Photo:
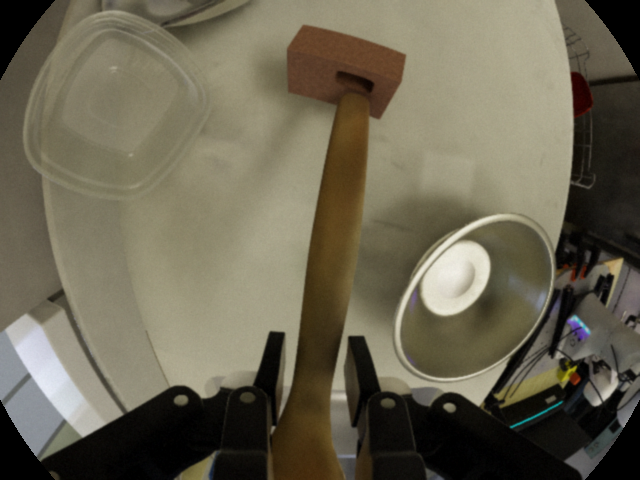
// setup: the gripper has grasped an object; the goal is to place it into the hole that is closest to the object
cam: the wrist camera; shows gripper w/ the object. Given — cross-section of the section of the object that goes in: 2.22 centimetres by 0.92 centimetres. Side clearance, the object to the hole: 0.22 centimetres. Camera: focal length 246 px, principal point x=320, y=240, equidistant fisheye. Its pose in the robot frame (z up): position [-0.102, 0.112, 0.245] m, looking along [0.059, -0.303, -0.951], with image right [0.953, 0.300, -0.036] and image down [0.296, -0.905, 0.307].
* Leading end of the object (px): x=354, y=98
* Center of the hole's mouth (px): x=353, y=81
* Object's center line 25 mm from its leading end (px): x=351, y=122
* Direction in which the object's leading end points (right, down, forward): [0.16, -0.95, 0.27]
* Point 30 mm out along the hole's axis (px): x=342, y=114
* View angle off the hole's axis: 45.3°
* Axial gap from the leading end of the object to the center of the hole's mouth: 3.6 mm
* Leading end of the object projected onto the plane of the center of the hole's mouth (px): x=355, y=94
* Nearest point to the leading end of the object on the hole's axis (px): x=352, y=85
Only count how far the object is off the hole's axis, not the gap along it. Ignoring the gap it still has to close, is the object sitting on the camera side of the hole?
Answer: No
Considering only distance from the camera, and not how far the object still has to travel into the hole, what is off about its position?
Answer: It is too far from the camera
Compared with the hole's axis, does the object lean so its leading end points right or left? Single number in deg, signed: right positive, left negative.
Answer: -6.6
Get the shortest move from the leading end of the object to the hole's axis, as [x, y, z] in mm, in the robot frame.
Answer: [-3.9, 5.2, 11.2]
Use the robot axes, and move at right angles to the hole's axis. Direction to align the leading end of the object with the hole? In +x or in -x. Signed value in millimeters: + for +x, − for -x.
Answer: -3.9
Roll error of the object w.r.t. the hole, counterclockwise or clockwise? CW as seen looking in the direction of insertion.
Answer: Counterclockwise
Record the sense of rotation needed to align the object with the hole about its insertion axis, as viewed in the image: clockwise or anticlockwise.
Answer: clockwise
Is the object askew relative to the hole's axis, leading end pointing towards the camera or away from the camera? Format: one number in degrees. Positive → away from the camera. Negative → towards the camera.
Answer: 8.9
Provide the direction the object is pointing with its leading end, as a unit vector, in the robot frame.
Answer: [-0.11, 0.82, -0.55]
